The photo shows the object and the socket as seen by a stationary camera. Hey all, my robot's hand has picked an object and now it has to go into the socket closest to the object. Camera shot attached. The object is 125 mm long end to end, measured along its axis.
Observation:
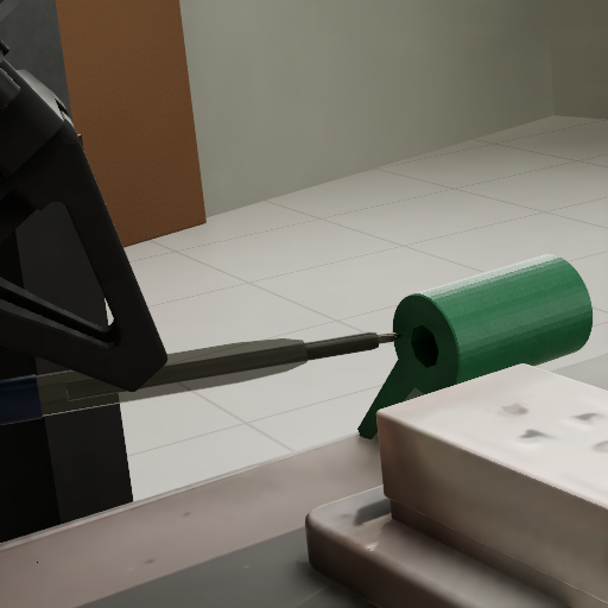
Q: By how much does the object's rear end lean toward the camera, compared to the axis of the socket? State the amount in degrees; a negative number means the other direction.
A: -21

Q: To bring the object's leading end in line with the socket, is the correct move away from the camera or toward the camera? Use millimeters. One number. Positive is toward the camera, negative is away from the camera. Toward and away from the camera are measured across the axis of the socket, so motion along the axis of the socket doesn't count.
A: 8.5

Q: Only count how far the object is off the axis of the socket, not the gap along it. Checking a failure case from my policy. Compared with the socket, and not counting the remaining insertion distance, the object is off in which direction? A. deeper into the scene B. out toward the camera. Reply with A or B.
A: A

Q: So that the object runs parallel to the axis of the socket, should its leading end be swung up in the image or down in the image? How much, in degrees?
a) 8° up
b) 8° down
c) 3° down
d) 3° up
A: a

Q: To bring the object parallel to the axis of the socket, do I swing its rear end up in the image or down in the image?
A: down
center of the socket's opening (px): x=424, y=346
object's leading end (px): x=402, y=335
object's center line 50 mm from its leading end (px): x=237, y=362
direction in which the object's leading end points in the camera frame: [0.97, -0.16, 0.17]

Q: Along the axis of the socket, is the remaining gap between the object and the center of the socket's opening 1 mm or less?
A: yes
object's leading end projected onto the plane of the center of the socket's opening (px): x=403, y=335
